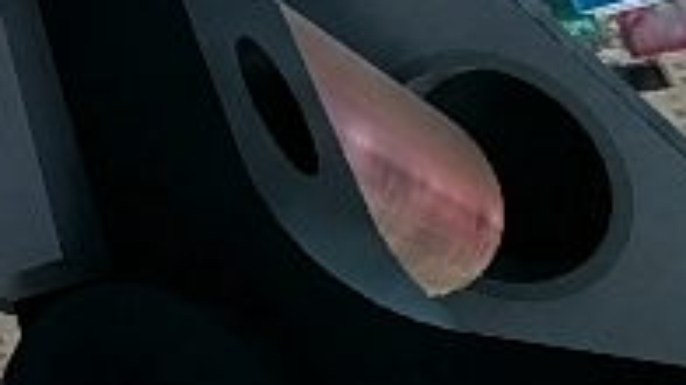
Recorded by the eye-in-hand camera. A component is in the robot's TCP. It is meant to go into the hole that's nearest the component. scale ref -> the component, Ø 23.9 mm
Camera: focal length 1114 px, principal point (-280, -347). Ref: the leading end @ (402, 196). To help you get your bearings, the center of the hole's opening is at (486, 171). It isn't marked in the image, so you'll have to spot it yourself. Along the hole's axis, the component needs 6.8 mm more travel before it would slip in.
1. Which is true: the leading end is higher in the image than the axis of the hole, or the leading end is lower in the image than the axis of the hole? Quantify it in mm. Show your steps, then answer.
Leading end at (402, 196), hole at (486, 171)
Gap along the axis ≈ 6.8 mm
Pushed straight in, it lands at (413, 192)
Its miss has a component of 25.7 px toward the bottom of the picture
Scale that way ≈ 8.39 px/mm
Offset = 25.7 / 8.39 = 3.1 mm
Answer: 3.1 mm lower
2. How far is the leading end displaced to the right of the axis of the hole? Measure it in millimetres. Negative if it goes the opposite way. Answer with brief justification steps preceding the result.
Leading end at (402, 196), hole at (486, 171)
Gap along the axis ≈ 6.8 mm
Pushed straight in, it lands at (413, 192)
Its miss has a component of 78.6 px to the left
Scale that way ≈ 8.61 px/mm
Offset = 78.6 / 8.61 = 9.1 mm
Answer: -9.1
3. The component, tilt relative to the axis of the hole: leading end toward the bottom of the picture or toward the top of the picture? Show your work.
Leading end at (402, 196)
10 mm back along its center line: (373, 180)
If it were straight, that would be at (384, 202)
The difference has a component of 21.4 px toward the top of the picture
At about 8.9 px/mm, that's 21.4 / 8.9 = 2.4 mm
Its back end leans asin(2.4 / 10) = 14° that way, so its leading end points toward the bottom of the picture
Answer: Down
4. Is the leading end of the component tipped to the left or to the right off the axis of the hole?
Right
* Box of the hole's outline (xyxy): [375, 66, 611, 282]
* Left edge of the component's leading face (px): (309, 192)
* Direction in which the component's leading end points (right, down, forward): [0.70, 0.47, 0.54]
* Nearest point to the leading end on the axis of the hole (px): (477, 174)
